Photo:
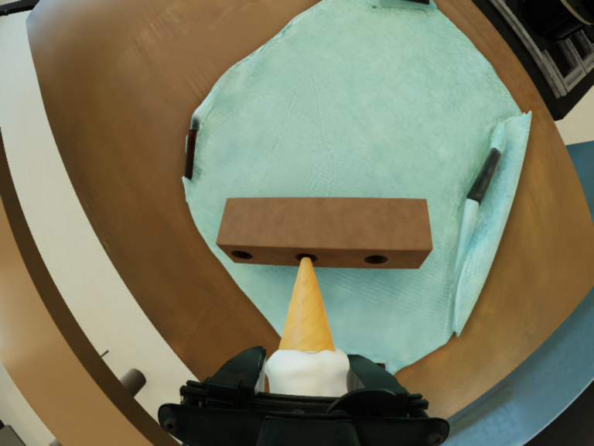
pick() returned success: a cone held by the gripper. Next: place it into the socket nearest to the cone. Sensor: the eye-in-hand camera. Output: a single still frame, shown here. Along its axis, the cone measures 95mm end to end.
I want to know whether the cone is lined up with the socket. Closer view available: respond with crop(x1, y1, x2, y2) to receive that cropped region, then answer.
crop(250, 210, 390, 350)
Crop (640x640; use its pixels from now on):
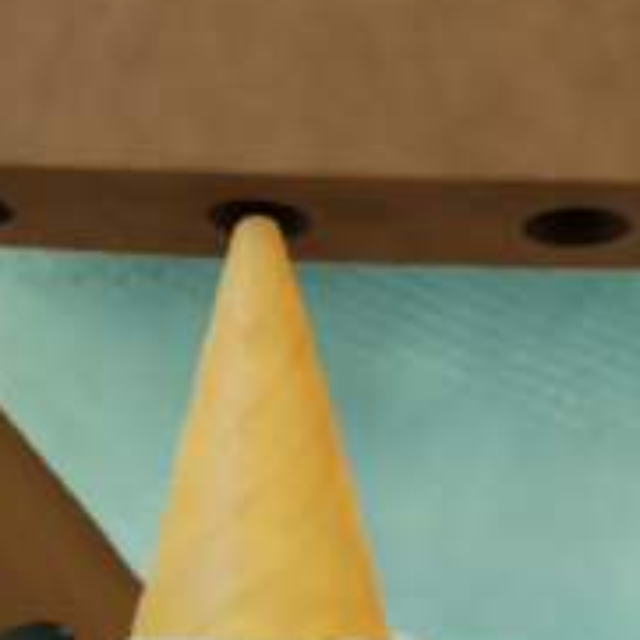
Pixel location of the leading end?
(257, 218)
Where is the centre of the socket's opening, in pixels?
(259, 220)
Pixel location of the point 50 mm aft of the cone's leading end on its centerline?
(261, 625)
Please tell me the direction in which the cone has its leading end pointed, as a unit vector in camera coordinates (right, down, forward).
[0.00, -0.86, 0.51]
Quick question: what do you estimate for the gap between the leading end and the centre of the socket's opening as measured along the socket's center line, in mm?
2.6 mm
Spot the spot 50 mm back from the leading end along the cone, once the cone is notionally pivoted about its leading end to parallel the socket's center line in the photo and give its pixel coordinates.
(216, 624)
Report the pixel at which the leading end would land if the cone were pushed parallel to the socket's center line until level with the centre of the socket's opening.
(258, 198)
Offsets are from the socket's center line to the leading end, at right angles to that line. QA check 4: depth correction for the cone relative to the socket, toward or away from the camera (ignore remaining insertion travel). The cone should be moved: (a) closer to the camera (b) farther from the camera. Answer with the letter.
b
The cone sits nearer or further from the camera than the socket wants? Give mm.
Nearer, 7.6 mm.
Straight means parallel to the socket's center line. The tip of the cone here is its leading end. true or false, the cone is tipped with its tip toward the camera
false
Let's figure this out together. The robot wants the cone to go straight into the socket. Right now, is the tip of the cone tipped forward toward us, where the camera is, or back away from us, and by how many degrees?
Back away from us, 3 degrees.
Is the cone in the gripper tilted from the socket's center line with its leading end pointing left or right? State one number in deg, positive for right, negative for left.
-6
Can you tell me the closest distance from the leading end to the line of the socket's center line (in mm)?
7.6 mm
